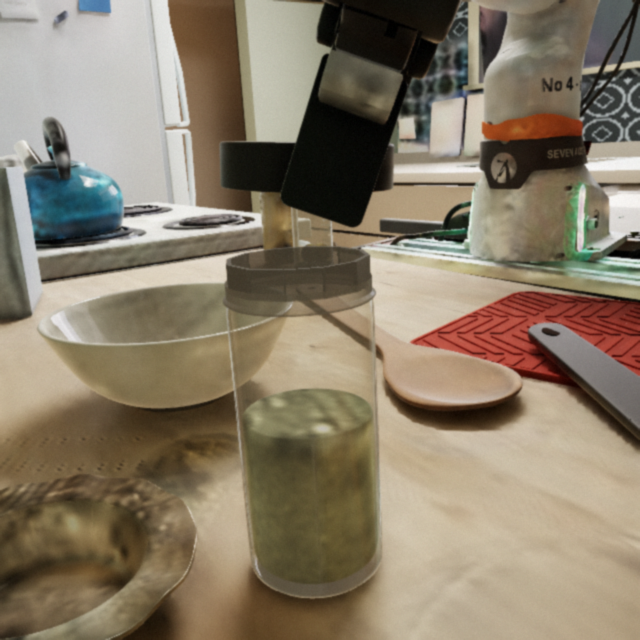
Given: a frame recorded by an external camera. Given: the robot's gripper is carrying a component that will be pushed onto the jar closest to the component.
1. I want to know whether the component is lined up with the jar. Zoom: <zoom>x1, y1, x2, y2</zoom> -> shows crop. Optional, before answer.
<zoom>140, 80, 410, 350</zoom>
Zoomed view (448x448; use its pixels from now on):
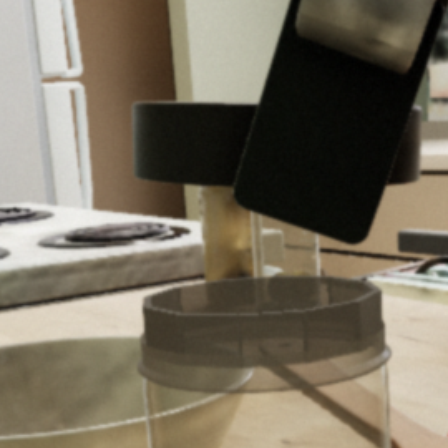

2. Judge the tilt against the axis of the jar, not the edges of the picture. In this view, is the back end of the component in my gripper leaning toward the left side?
No
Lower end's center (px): (277, 177)
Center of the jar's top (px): (260, 292)
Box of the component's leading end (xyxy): [134, 168, 419, 188]
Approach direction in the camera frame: [0.06, 0.96, 0.27]
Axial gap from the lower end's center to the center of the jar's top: 20.6 mm
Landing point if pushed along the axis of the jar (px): (284, 291)
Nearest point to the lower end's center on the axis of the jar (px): (253, 178)
